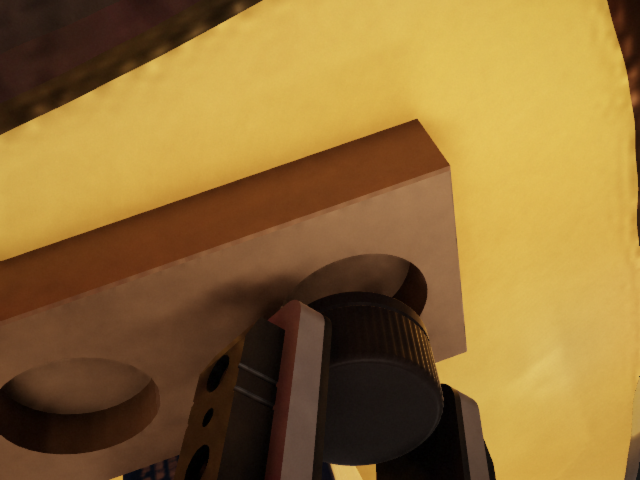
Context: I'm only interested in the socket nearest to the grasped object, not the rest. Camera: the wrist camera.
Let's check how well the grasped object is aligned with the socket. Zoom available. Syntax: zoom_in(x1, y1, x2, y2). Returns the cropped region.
zoom_in(200, 150, 530, 480)
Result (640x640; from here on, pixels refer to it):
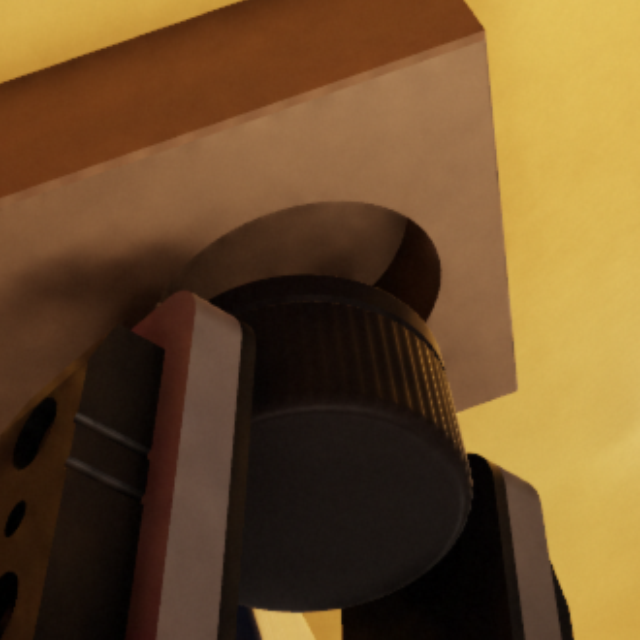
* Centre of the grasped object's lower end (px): [295, 385]
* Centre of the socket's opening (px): [297, 314]
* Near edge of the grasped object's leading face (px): [258, 277]
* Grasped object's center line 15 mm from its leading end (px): [309, 500]
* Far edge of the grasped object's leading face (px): [329, 479]
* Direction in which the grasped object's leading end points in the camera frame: [-0.05, -0.57, 0.82]
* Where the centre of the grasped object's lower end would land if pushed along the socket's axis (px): [275, 330]

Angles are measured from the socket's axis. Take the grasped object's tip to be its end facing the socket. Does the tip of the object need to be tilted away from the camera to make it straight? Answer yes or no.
no

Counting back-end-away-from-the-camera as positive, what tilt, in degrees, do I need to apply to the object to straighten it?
10.4 degrees

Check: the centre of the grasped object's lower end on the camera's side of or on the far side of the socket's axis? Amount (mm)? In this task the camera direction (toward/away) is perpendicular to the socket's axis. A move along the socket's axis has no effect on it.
Far side, 1.2 mm

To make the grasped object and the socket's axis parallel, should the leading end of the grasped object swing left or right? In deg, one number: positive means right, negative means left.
-9.7
